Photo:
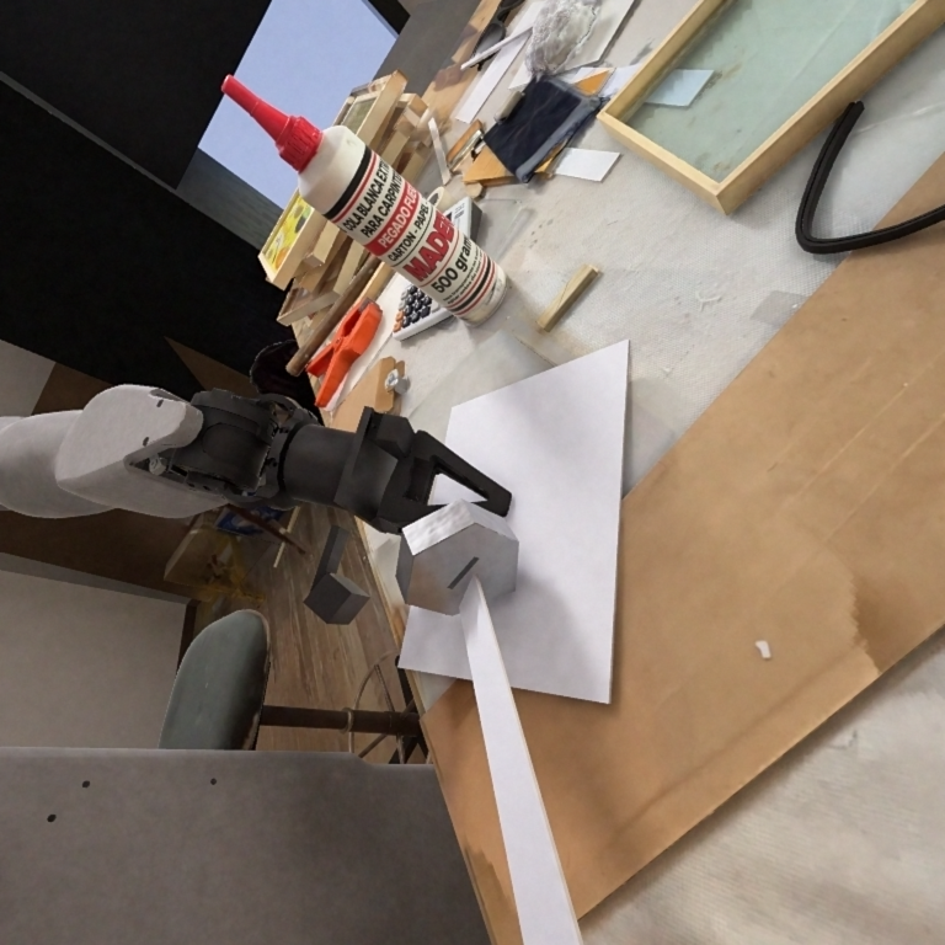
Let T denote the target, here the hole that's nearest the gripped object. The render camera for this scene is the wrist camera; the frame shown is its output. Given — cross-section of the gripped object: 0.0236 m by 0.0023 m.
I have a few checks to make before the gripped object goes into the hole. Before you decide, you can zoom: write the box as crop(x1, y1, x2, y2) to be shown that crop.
crop(400, 510, 610, 720)
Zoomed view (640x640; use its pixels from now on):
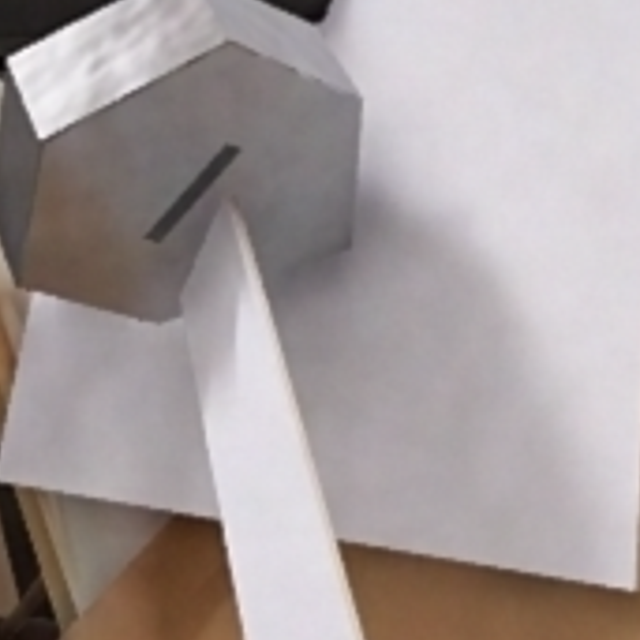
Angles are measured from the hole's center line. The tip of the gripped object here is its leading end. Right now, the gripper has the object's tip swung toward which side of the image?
Right
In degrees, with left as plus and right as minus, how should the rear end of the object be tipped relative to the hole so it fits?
-7°
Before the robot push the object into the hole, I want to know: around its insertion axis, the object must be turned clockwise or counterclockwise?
Clockwise
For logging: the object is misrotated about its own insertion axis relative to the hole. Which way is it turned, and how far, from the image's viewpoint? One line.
counterclockwise 15 degrees
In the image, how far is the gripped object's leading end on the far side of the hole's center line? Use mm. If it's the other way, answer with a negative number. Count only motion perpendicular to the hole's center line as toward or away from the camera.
8.7
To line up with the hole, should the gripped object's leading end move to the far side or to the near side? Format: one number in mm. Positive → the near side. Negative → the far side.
8.7
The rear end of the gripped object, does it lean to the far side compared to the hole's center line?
no
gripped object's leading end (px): (207, 247)
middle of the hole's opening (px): (192, 193)
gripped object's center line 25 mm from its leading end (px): (226, 325)
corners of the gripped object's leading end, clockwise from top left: (225, 193), (236, 196), (190, 301), (179, 298)
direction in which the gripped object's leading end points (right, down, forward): [-0.14, -0.32, 0.94]
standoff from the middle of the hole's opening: 6.1 mm
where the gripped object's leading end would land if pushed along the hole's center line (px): (196, 224)
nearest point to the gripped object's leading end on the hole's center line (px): (204, 217)
